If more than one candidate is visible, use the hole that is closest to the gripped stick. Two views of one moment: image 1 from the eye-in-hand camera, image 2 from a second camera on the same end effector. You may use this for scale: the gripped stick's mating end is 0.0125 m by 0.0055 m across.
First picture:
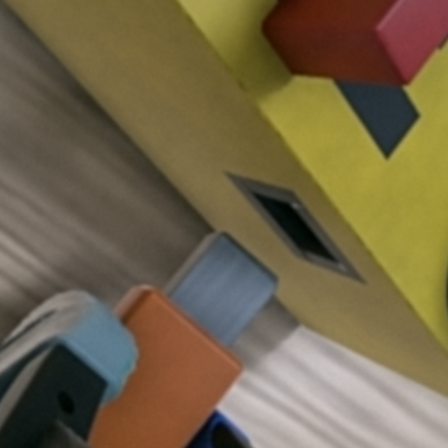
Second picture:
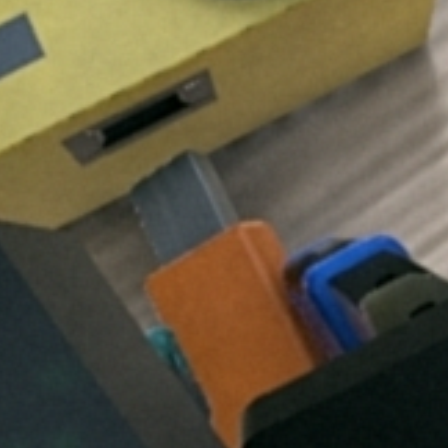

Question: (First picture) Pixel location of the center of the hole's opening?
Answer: (294, 227)
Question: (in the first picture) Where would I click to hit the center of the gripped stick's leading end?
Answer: (247, 254)
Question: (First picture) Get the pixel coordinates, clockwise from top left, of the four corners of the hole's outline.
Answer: (253, 193), (289, 204), (336, 261), (299, 247)
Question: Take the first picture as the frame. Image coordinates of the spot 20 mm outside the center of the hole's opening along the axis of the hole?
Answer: (216, 329)
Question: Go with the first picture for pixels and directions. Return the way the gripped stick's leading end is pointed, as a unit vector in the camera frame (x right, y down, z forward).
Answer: [0.65, -0.76, 0.09]
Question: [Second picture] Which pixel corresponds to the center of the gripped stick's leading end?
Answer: (164, 167)
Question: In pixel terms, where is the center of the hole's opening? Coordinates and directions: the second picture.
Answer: (142, 119)
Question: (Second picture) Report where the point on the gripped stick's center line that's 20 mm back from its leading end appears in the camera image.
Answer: (220, 285)
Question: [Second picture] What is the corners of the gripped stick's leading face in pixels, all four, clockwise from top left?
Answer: (124, 187), (186, 146), (204, 147), (144, 187)
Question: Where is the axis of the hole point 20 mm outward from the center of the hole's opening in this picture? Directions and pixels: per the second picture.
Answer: (199, 236)
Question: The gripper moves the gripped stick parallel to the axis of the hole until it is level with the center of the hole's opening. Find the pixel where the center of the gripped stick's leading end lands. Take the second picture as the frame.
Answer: (145, 128)
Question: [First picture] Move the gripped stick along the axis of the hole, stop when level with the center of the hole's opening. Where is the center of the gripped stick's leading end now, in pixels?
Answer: (274, 219)
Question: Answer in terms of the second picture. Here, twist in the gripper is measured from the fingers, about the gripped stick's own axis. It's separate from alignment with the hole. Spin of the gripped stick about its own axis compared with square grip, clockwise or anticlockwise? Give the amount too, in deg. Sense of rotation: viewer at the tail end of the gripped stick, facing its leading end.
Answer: 14.2 deg anticlockwise
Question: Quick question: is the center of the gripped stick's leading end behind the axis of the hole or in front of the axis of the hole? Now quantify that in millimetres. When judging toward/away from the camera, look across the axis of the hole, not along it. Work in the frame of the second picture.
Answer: 4 mm behind
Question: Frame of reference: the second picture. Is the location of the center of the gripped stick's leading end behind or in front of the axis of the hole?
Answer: behind
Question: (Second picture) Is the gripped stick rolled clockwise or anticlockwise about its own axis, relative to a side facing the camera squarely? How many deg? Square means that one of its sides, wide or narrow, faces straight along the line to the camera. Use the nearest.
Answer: 28.1 deg anticlockwise
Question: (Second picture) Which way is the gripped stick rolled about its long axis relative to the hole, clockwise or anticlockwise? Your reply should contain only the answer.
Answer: anticlockwise
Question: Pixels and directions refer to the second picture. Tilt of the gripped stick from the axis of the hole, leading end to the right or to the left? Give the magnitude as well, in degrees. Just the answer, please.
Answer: 0.8 deg right
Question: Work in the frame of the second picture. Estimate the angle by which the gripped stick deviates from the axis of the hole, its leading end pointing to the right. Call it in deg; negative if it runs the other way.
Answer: 0.8
